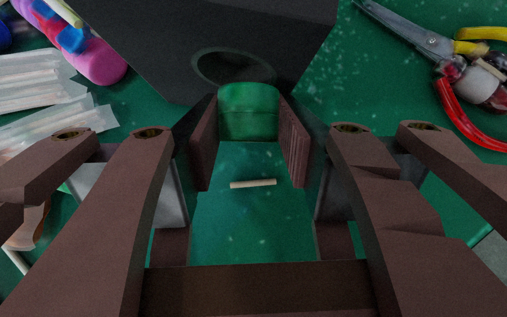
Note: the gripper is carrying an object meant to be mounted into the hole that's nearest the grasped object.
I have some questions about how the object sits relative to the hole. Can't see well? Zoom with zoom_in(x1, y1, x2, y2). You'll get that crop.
zoom_in(180, 0, 370, 190)
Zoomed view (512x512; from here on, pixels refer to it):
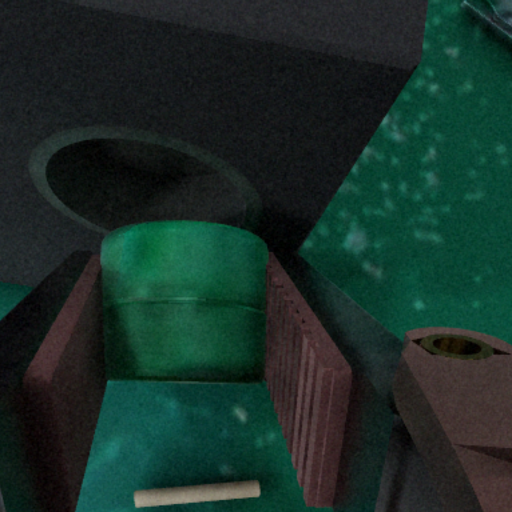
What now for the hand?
Tilt the object's back end 8° to the left and 8° toward the viewer, pivoting on its leading end. Shift the object 8.3 mm to the left. Then push it straight in.
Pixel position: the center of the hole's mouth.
(147, 200)
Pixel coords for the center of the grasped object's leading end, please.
(185, 243)
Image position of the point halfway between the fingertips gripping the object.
(183, 302)
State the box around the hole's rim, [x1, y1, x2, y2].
[46, 138, 246, 244]
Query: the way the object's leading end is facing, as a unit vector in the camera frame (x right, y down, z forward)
[0.02, -1.00, -0.07]
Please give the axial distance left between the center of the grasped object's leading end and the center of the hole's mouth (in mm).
6.3 mm
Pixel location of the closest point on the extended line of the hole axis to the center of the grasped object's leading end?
(142, 232)
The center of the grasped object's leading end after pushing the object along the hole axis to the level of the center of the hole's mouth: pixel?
(190, 212)
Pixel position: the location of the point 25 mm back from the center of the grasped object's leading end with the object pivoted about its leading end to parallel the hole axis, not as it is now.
(165, 371)
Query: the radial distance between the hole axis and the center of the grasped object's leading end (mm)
8.4 mm
